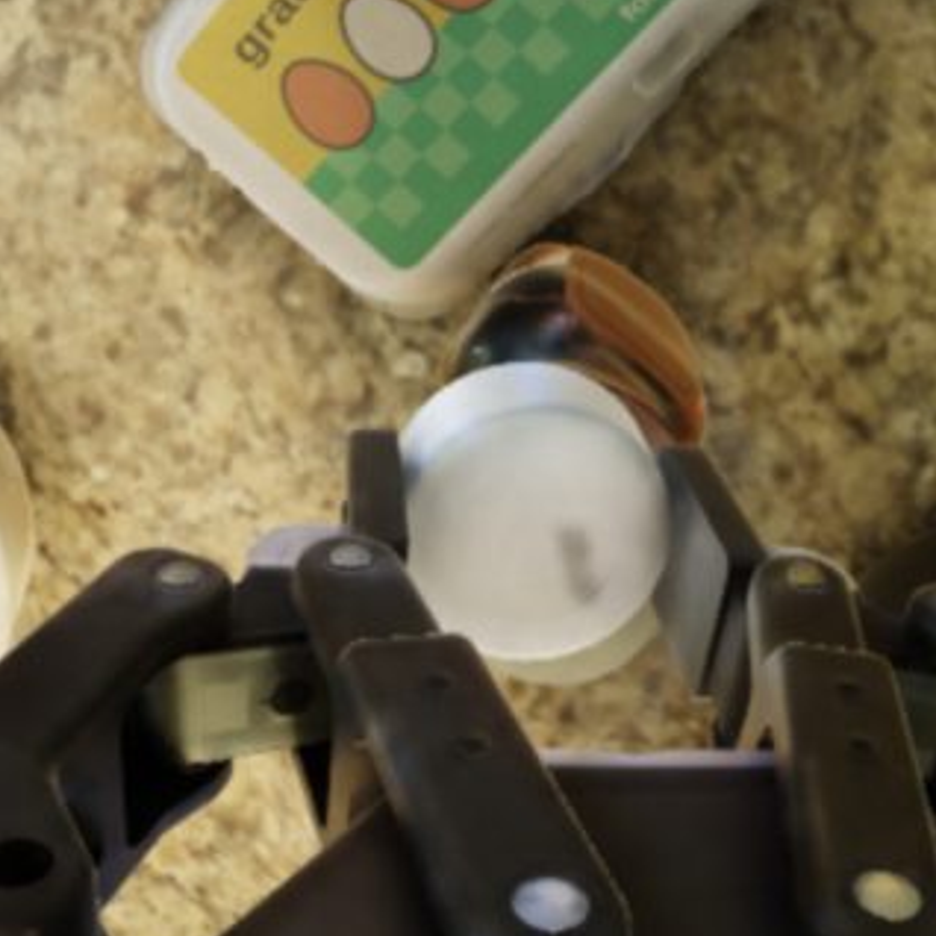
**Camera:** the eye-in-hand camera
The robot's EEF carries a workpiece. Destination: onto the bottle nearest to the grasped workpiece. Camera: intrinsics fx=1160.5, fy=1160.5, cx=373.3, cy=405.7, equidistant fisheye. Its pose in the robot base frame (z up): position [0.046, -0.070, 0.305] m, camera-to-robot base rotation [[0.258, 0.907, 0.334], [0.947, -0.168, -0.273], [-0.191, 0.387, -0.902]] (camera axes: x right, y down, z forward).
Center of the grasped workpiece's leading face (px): (520, 490)
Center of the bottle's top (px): (553, 600)
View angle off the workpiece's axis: 22.3°
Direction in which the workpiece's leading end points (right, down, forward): [0.00, -0.29, 0.96]
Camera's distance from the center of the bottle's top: 19.6 cm
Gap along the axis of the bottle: 6.3 mm
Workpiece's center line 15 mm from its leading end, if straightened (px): (512, 538)
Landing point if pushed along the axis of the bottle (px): (523, 472)
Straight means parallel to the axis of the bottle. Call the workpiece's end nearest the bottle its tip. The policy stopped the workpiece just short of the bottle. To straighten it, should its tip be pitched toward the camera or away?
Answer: Its tip should be pitched toward the camera.
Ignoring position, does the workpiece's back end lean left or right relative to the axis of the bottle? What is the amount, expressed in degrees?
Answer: Right, 10.4°
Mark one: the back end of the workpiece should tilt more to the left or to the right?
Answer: left
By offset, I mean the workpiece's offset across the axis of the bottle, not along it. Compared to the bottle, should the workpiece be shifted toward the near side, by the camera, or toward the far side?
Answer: Toward the far side, 23.0 mm.
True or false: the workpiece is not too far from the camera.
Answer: True
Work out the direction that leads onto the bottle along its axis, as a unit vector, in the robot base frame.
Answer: [0.00, 0.00, -1.00]
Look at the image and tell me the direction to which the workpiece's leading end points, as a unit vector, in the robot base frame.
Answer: [0.05, -0.21, -0.98]
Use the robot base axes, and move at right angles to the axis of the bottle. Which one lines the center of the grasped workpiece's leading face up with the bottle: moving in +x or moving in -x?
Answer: +x
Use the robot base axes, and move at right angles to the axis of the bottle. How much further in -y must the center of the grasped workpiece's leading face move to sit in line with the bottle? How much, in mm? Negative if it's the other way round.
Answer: -0.1
